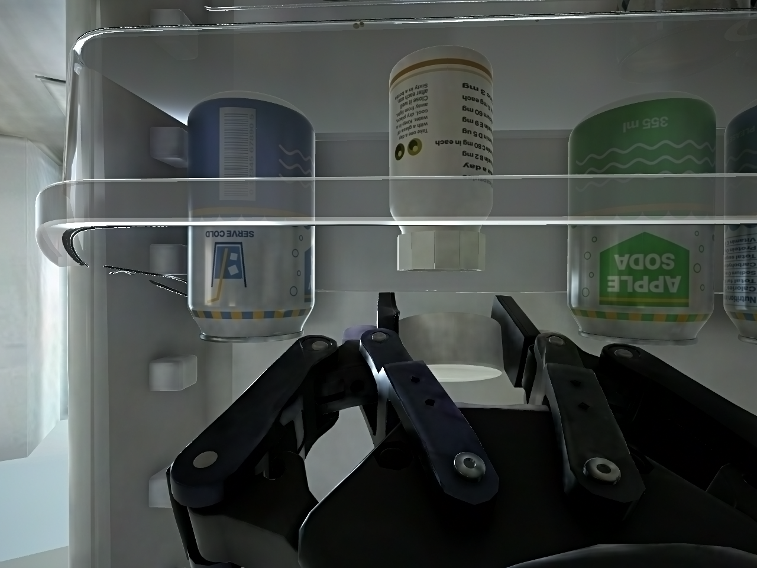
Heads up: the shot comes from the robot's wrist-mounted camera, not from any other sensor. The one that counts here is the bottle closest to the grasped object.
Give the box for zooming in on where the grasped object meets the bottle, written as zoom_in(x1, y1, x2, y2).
zoom_in(340, 170, 540, 370)
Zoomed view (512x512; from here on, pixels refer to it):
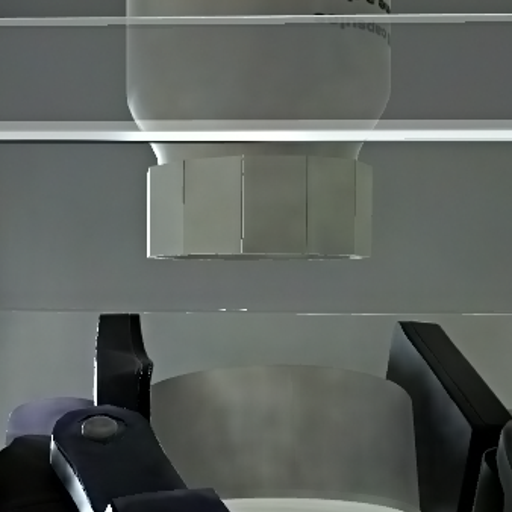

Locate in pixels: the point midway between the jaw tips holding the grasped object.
(257, 369)

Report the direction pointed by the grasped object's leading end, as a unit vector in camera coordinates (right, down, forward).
[0.03, -0.93, 0.37]

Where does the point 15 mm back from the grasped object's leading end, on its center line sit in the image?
(271, 499)

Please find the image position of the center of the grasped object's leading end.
(267, 406)

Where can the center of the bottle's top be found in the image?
(256, 258)

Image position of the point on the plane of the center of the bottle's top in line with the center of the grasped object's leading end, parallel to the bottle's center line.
(269, 256)

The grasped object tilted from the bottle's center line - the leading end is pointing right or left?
left

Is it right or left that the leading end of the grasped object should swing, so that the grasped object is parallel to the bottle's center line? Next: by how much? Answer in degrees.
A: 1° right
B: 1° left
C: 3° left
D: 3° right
D

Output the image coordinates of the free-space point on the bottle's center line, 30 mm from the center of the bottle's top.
(254, 432)

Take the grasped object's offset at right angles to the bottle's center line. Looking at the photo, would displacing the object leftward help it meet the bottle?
Yes

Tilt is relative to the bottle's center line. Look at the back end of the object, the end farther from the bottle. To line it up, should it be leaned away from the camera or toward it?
Away

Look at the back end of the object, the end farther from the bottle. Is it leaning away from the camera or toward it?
Toward it
